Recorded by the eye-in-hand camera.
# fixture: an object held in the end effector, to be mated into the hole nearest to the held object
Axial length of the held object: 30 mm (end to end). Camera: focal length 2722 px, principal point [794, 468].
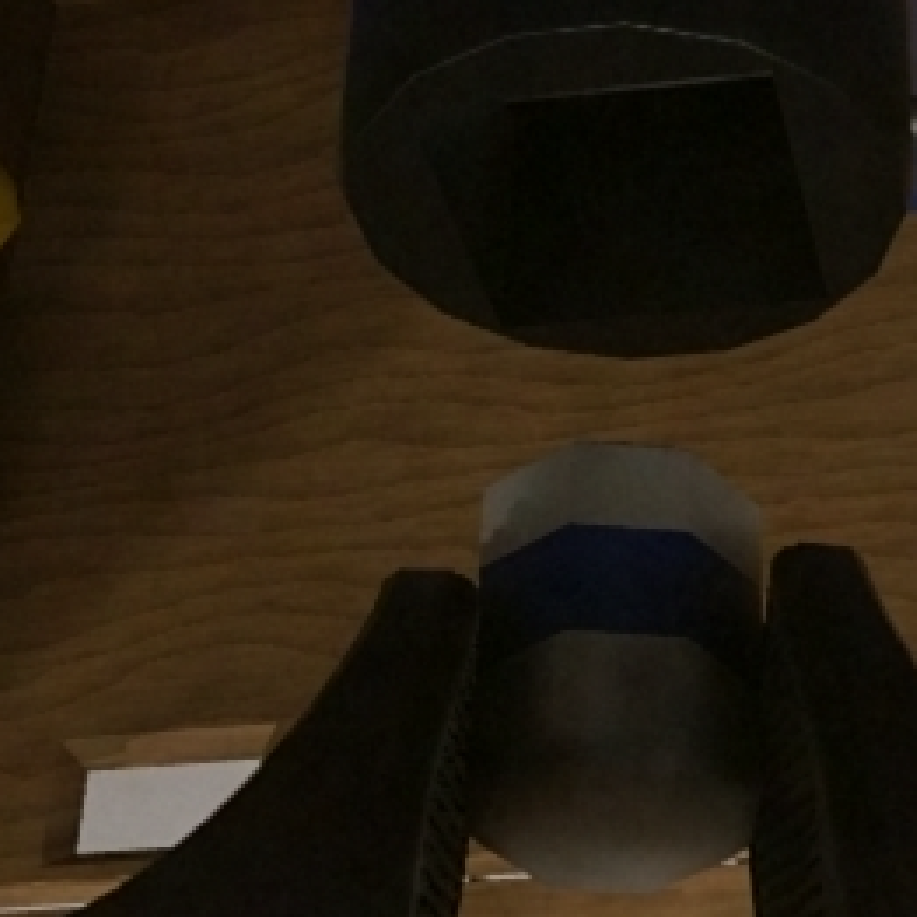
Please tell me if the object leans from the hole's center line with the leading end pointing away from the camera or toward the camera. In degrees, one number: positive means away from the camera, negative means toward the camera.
8

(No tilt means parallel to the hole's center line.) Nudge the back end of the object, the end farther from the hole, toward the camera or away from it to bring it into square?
Away from it

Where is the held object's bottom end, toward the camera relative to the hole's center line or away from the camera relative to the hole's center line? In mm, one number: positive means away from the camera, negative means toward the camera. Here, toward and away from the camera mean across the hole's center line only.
16.9

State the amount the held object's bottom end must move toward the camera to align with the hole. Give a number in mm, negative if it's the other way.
16.9
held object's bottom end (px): [619, 513]
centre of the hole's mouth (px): [627, 207]
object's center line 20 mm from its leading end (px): [614, 717]
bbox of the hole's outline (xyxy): [403, 69, 830, 328]
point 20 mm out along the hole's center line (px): [620, 421]
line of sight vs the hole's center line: 54°
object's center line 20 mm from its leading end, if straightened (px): [612, 736]
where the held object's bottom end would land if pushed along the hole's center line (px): [625, 327]
